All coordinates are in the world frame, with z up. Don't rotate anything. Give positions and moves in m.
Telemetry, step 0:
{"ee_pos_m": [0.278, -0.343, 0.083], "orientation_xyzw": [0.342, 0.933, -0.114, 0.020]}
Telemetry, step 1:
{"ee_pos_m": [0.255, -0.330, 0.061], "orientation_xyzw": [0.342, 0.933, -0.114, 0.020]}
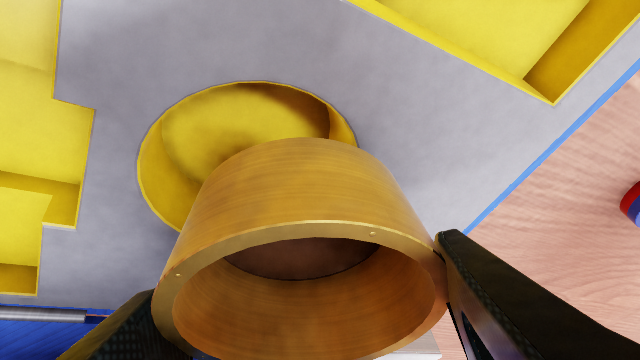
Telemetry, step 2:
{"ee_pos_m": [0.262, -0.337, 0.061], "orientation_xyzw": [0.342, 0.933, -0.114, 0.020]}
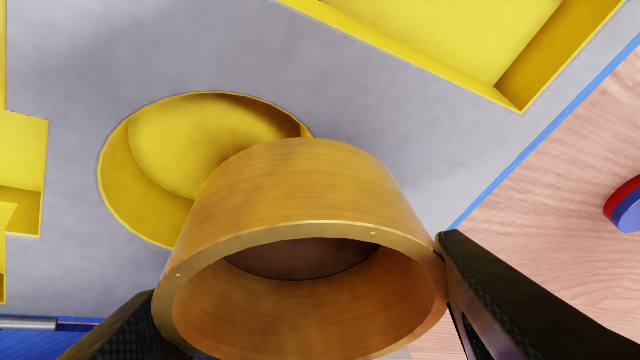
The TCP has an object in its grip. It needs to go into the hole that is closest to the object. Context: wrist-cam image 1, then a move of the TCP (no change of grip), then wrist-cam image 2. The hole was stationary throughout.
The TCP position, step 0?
[0.278, -0.343, 0.083]
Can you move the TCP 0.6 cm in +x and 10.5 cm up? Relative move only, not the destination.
[0.006, 0.000, 0.105]
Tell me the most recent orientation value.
[0.342, 0.933, -0.114, 0.020]
